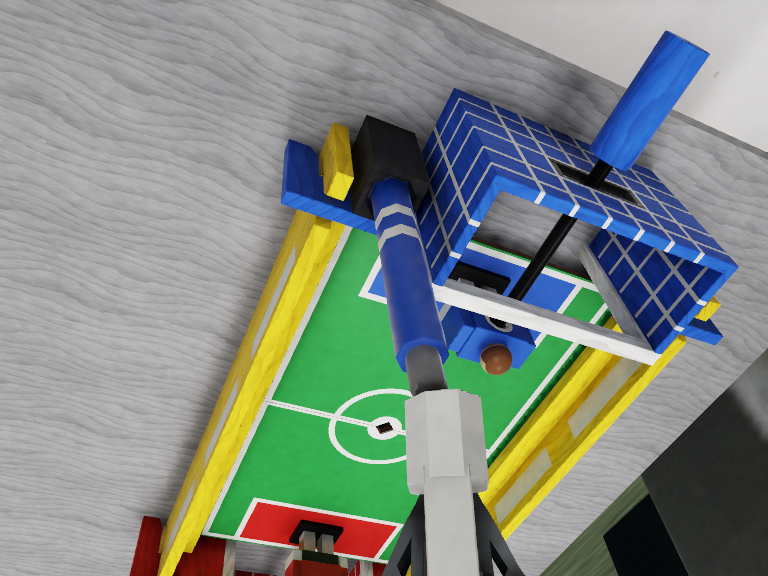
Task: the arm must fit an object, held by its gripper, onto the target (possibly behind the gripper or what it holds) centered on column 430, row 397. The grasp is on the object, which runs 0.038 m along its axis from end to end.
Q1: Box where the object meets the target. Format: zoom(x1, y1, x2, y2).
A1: zoom(300, 356, 520, 576)
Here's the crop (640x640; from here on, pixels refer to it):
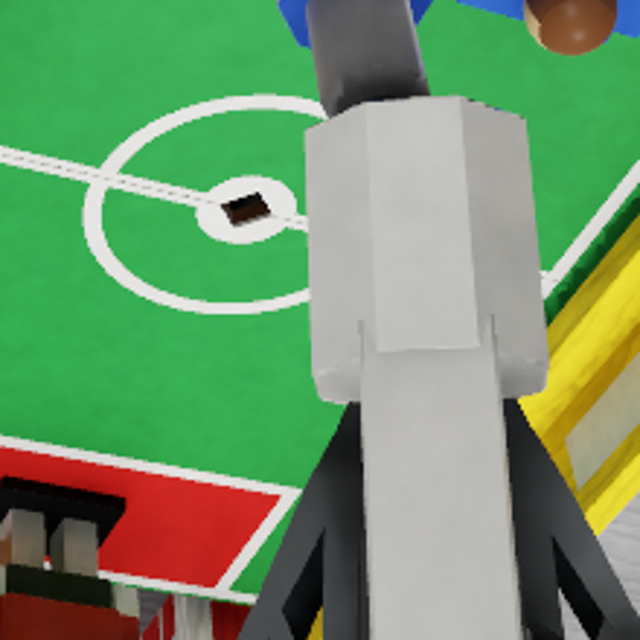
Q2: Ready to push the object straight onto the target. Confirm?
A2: No. Tilt the object's back end 8° right and 20° toward the camera, pivoting on its leading end. Shift the object 2.4 mm left and 1.5 mm away from the camera. Then guide it straight on.
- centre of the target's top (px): x=380, y=121
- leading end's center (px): x=415, y=137
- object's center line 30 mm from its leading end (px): x=443, y=569
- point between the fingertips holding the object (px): x=432, y=410
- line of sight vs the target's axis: 48°
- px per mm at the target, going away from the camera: 9.0
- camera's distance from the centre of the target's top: 14.6 cm
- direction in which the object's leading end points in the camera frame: [-0.01, -0.85, 0.52]
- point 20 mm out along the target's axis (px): x=423, y=339
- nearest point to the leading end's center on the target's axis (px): x=387, y=157
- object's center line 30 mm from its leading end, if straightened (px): x=494, y=500
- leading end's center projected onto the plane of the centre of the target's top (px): x=407, y=102
